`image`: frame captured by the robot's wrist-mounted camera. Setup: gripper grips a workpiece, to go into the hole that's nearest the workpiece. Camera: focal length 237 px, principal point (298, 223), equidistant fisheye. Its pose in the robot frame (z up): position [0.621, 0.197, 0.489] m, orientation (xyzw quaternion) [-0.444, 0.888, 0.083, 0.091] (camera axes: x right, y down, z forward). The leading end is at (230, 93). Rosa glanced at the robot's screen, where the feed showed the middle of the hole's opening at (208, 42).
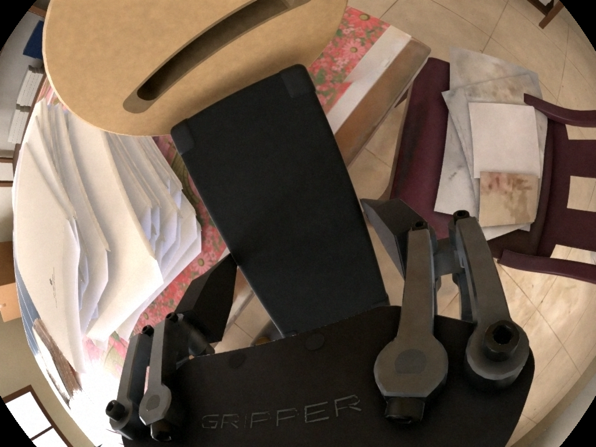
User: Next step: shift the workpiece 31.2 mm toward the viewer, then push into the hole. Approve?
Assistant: No. Swing the workpiece's back end 20.6 deg toward the viewer, pivoting on its leading end. Roll it 5.5 deg anticlockwise, as seen from its back end. Then make that move, and slide it straight in.

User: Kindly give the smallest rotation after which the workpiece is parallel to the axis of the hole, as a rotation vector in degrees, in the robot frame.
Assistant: [4, 19, 6]

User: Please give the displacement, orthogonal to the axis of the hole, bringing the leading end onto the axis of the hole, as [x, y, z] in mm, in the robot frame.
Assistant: [-1.6, -8.2, 30.0]

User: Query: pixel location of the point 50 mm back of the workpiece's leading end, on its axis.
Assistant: (269, 177)

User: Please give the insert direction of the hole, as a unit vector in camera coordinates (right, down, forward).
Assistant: [-0.43, -0.90, 0.04]

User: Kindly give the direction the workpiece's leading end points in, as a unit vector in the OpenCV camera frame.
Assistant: [-0.39, -0.87, -0.31]

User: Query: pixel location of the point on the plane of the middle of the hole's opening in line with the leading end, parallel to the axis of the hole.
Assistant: (225, 81)
